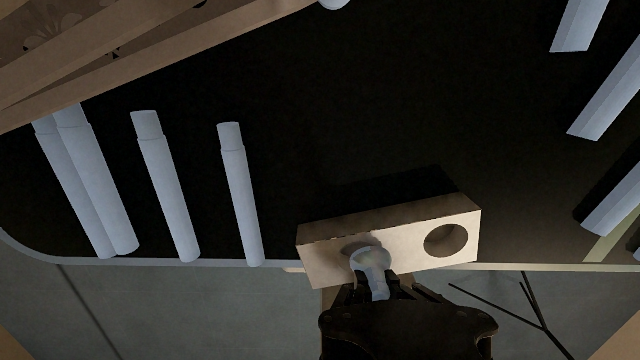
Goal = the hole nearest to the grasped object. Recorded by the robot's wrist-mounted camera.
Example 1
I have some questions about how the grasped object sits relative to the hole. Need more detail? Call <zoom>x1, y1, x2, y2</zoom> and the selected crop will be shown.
<zoom>310, 210, 420, 320</zoom>
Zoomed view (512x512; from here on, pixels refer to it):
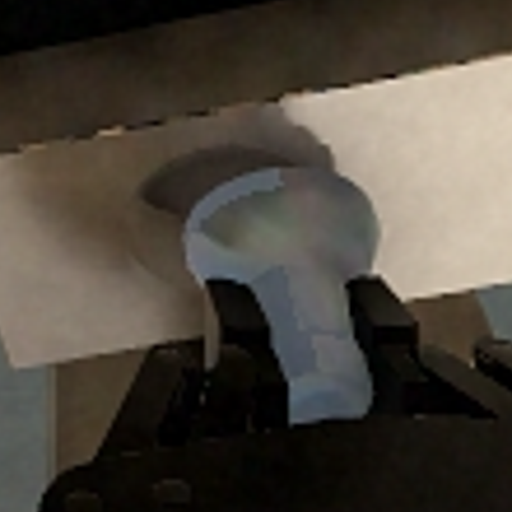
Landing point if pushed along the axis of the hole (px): (274, 211)
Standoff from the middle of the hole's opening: 4 mm
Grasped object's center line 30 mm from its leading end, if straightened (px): (319, 373)
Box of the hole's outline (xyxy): [124, 146, 321, 291]
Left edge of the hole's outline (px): (126, 241)
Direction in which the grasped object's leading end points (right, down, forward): [-0.02, -0.57, 0.82]
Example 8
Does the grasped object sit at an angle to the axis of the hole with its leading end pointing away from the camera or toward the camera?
Toward
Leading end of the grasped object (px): (279, 229)
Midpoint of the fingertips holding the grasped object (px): (291, 325)
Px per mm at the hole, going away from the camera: 3.9
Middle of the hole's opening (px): (222, 222)
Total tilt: 9°
